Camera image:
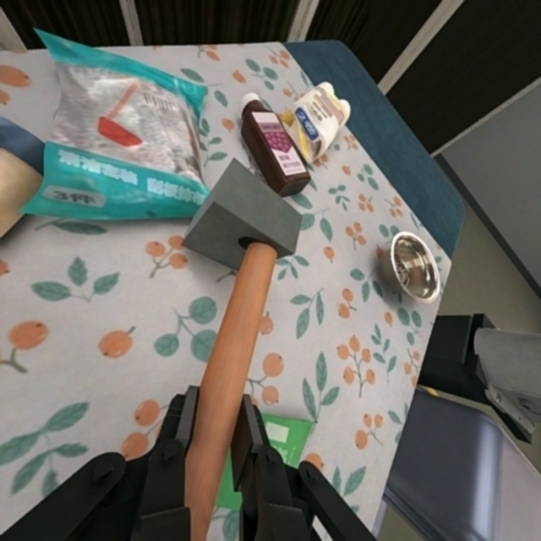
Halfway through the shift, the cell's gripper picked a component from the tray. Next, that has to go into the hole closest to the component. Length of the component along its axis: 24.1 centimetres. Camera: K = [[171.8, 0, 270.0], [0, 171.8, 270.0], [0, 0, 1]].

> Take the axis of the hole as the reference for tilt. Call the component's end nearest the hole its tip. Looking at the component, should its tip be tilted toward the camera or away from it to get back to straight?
toward
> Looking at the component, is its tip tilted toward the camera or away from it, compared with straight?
away
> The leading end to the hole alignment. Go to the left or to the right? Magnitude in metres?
left, 0.0085 m
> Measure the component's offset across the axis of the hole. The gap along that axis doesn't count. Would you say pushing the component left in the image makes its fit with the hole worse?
No
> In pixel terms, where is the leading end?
[262, 250]
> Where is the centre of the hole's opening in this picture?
[254, 246]
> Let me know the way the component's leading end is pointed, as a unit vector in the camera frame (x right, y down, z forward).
[0.23, -0.89, 0.39]
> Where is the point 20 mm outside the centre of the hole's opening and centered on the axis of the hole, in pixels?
[247, 266]
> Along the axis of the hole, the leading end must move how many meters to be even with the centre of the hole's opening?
0.0019 m
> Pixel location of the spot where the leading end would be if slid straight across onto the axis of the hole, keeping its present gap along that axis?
[253, 248]
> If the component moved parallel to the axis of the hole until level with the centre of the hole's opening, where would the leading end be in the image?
[263, 248]
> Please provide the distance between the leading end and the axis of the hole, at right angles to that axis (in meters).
0.0085 m
